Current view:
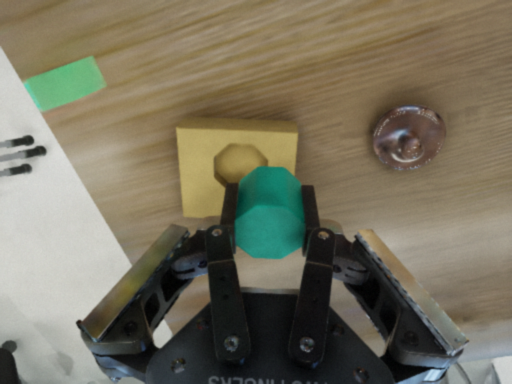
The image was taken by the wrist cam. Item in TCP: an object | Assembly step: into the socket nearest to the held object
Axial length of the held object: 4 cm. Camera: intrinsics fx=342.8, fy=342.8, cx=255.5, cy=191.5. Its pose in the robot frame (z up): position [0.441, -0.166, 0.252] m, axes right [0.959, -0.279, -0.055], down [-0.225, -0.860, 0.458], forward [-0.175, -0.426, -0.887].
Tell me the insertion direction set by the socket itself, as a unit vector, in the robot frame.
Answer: [0.00, 0.00, -1.00]

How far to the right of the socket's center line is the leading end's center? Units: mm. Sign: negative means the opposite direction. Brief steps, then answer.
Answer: Leading end at (269, 191), socket at (240, 168)
Gap along the axis ≈ 33.8 mm
Pushed straight in, it lands at (270, 170)
Its miss has a component of 30.0 px to the right
Scale that way ≈ 1.4 px/mm
Offset = 30.0 / 1.4 = 21.4 mm
So: 21.4

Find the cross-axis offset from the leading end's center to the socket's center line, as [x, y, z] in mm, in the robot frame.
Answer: [-20.4, 6.5, 0.0]

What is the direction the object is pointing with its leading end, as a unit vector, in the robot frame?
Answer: [0.02, 0.11, -0.99]

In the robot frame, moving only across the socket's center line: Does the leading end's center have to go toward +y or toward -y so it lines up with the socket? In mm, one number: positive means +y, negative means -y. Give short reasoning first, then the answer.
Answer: Move to the right ≈ -21.3 mm, along [0.92, -0.40, 0.00]
Move further from the camera ≈ 2.2 mm, along [-0.40, -0.92, 0.00]
y: -21.3 × -0.4 + 2.2 × -0.92 = 6.5 mm
So: 6.5

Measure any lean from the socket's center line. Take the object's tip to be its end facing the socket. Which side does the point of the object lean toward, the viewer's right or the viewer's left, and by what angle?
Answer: The viewer's left, 2°

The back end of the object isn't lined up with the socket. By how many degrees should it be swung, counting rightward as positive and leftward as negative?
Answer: -2°

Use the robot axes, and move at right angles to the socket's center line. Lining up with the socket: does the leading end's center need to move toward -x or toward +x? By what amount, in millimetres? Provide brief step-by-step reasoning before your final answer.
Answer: Move to the right ≈ -21.3 mm, along [0.92, -0.40, 0.00]
Move further from the camera ≈ 2.2 mm, along [-0.40, -0.92, 0.00]
x: -21.3 × 0.92 + 2.2 × -0.4 = -20.5 mm
So: -x, 20.5 mm

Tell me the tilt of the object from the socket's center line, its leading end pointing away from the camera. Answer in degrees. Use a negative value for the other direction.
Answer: -6

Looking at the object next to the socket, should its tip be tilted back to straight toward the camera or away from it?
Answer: Its tip should be tilted back away from the camera.
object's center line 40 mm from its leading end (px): (269, 234)
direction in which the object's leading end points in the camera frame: [0.04, -0.56, 0.83]
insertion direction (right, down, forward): [0.05, -0.46, 0.89]
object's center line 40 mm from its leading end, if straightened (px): (268, 227)
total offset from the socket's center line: 21.4 mm
